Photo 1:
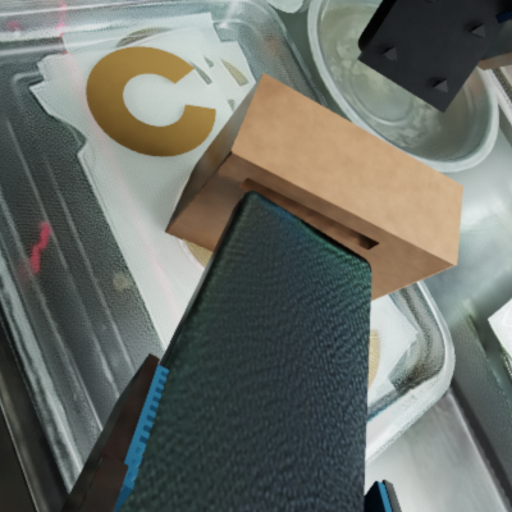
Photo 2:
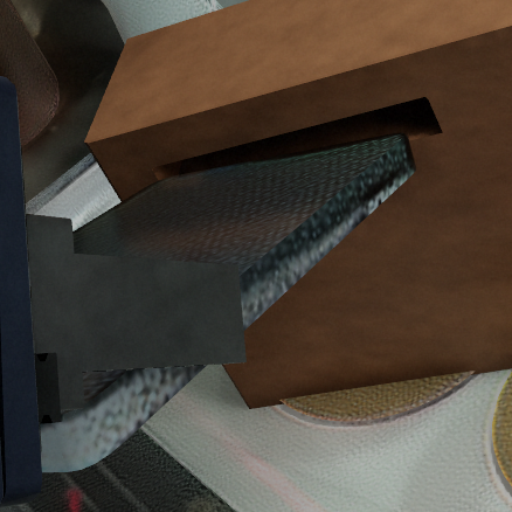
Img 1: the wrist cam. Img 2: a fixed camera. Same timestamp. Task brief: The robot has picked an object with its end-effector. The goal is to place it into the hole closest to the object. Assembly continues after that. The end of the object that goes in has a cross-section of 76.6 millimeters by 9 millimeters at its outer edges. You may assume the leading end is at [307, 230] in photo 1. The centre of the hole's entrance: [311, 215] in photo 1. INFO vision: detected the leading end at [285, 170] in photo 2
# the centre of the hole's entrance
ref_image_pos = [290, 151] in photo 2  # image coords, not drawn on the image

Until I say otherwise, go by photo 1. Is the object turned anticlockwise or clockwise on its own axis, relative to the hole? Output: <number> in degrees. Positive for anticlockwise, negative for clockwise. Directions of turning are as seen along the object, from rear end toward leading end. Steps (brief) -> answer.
Across its leading end, its midline runs from [248, 193] to [364, 265]
Matched to the hole, that would run from [248, 193] to [364, 265]
So it's rolled about 0°
Final answer: 0
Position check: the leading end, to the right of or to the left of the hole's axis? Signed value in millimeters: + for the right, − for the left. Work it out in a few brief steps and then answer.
Leading end at [307, 230], hole at [311, 215]
Gap along the axis ≈ 8.9 mm
Pushed straight in, it lands at [311, 215]
Its miss has a component of 0.6 px to the right
Scale that way ≈ 1.93 px/mm
Offset = 0.6 / 1.93 = 0.3 mm
Final answer: 0.3
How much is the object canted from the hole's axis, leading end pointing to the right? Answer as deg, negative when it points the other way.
-1
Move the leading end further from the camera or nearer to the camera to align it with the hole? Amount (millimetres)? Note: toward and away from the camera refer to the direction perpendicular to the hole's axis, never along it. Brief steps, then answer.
Photo 1: leading end at [307, 230], hole at [311, 215]
Photo 2: leading end at [285, 170], hole at [290, 151]
Let g be the gap along the axis, d the offset away from photo 1's camera, and s the offset to the right in photo 1
s ≈ 0.3 mm
In photo 1 it looks 7.5 mm out along the axis: 0.87 g + 0.49 d = 7.5
In photo 2 it looks -0.1 mm across the axis (right is positive): 0.81 d + 0.58 s = -0.1
Solving: g = 8.8 mm, d = -0.3 mm
Final answer: 0.3 mm further
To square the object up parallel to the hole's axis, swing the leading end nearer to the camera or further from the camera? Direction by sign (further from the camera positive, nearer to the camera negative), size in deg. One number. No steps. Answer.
-25
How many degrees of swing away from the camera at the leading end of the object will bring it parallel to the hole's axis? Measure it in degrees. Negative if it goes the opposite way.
-25
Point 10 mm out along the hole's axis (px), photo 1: [306, 232]
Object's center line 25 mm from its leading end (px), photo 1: [300, 262]
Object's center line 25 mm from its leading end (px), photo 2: [244, 200]
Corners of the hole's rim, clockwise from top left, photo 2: [151, 168], [426, 96], [442, 132], [169, 199]
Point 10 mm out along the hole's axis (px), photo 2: [284, 174]
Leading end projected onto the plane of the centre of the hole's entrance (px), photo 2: [290, 149]
